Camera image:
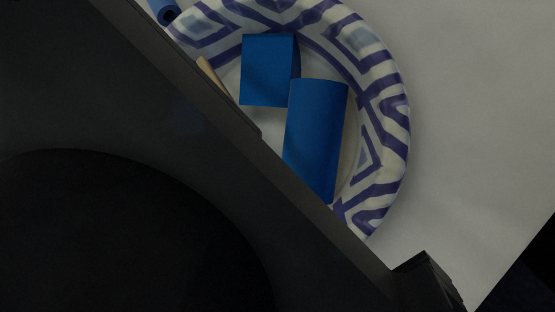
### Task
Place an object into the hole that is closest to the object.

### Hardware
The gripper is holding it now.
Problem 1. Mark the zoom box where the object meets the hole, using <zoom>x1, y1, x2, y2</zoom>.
<zoom>110, 0, 250, 140</zoom>
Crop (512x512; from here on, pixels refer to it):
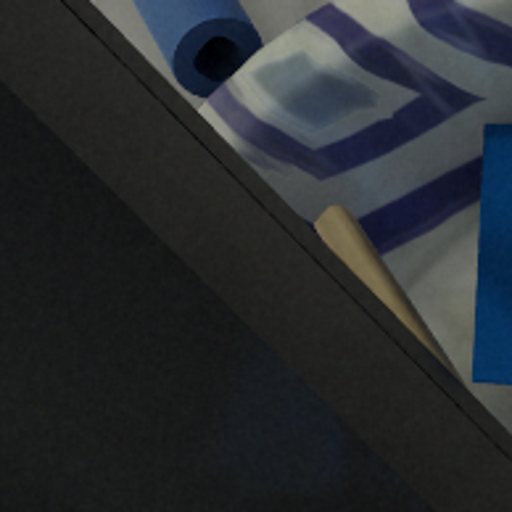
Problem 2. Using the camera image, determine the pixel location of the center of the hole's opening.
(219, 59)
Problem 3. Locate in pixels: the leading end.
(332, 219)
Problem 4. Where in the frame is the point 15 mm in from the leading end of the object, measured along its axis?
(380, 291)
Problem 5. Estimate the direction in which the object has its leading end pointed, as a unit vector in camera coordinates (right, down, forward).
[-0.53, -0.78, 0.33]
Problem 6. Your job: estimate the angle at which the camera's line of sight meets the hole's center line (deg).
40.5 degrees
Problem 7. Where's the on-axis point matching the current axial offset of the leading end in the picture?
(319, 229)
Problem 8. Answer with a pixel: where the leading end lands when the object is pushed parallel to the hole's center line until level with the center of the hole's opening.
(231, 48)
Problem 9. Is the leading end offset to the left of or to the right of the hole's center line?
right
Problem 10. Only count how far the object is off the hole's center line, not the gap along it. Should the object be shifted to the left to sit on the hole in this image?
Yes
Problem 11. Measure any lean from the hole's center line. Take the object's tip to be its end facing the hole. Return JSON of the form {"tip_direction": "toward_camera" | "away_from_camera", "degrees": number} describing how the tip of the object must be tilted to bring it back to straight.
{"tip_direction": "away_from_camera", "degrees": 3.0}
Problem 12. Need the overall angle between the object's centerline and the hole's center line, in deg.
3.7 degrees
